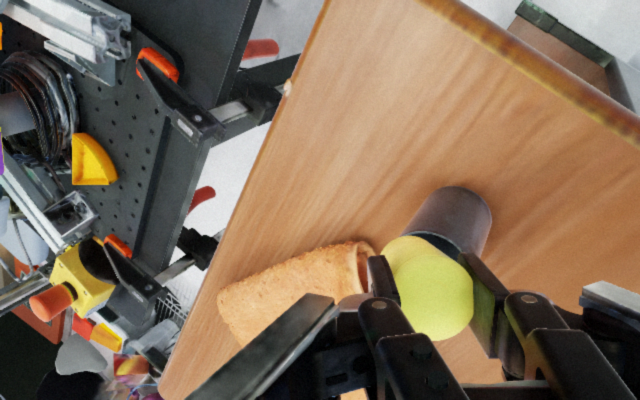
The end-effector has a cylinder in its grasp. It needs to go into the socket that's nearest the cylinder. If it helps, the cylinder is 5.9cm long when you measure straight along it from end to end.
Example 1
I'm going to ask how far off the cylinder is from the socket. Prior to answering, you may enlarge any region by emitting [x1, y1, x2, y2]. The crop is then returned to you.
[220, 120, 500, 400]
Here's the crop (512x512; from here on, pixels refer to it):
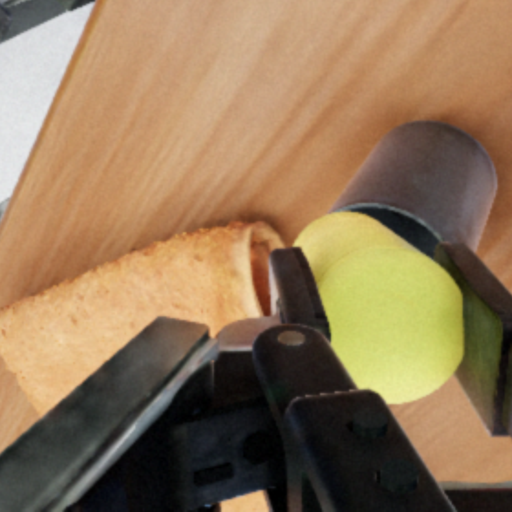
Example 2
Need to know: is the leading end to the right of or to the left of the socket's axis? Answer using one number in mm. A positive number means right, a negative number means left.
-8.7
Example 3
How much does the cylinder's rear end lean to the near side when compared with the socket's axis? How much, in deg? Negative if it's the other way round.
32
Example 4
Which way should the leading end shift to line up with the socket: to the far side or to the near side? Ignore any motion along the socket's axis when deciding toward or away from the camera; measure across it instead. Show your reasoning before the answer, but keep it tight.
Leading end at (345, 267), socket at (381, 271)
Gap along the axis ≈ 18.5 mm
Pushed straight in, it lands at (366, 232)
Its miss has a component of 26.8 px to the near side
Scale that way ≈ 2.87 px/mm
Offset = 26.8 / 2.87 = 9.3 mm
Answer: far side
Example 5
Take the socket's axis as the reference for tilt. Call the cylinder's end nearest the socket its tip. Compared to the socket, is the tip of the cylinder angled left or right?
Left.
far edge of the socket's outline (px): (353, 320)
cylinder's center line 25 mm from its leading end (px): (360, 287)
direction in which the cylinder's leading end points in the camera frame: [0.07, -0.03, 1.00]
